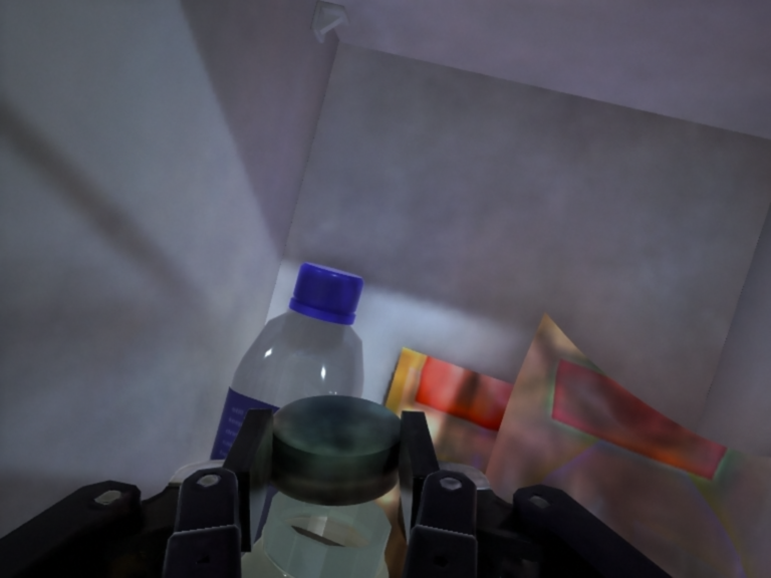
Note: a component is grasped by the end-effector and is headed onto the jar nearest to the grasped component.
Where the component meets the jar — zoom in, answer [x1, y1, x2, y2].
[220, 350, 430, 560]
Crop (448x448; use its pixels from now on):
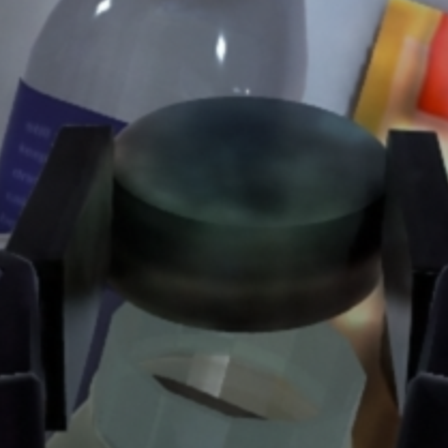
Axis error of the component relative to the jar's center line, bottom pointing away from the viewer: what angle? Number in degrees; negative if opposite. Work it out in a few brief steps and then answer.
If it were straight, the component would be seen about 66° from end-on
It's seen about 61° from end-on
Its tail end leans 66 - 61 = 5° toward the viewer, so its bottom points away from the viewer
Final answer: 5
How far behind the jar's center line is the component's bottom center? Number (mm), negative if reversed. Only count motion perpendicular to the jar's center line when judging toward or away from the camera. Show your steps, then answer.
Bottom at (243, 247), jar at (240, 345)
Gap along the axis ≈ 12.2 mm
Pushed straight on, it lands at (223, 321)
Its miss has a component of 18.4 px away from the viewer
Scale that way ≈ 3.36 px/mm
Offset = 18.4 / 3.36 = 5.5 mm
Final answer: 5.5
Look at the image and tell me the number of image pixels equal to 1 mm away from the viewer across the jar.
3.5
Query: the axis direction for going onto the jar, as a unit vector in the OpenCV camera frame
[-0.27, 0.96, 0.07]
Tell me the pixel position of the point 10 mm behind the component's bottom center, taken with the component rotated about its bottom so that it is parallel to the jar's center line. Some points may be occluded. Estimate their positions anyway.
(260, 186)
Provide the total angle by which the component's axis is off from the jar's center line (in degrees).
11
